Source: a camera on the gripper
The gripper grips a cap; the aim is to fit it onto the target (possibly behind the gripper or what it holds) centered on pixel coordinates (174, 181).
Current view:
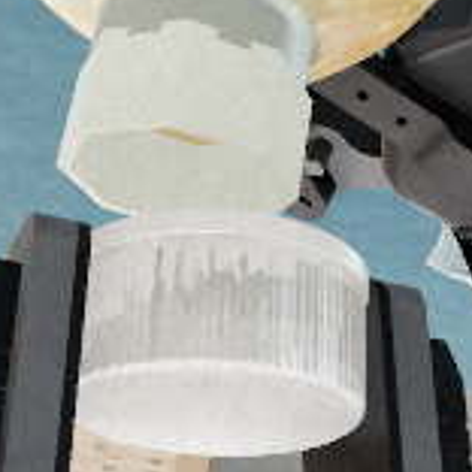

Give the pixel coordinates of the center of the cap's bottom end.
[216, 275]

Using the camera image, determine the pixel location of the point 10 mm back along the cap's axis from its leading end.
[212, 353]

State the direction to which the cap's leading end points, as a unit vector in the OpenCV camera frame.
[0.05, -0.88, 0.47]

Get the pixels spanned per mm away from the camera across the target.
3.3

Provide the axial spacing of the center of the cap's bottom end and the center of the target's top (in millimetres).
11.8

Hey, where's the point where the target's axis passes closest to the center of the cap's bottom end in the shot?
[156, 266]

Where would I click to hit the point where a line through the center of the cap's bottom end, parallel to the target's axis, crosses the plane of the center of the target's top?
[231, 190]

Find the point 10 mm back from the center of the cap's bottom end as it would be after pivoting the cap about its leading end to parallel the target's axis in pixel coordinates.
[202, 353]

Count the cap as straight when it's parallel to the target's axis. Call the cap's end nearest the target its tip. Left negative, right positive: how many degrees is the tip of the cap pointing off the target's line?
-7°

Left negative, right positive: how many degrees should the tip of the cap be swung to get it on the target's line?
7°

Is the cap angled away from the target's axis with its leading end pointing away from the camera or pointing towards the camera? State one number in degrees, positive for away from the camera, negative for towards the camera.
+3

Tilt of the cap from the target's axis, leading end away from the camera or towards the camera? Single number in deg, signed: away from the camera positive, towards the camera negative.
+3

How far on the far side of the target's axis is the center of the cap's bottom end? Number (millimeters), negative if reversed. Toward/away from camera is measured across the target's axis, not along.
-0.8

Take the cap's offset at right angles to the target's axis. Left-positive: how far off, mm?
-7.4 mm

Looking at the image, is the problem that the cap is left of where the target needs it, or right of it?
It's right of it.
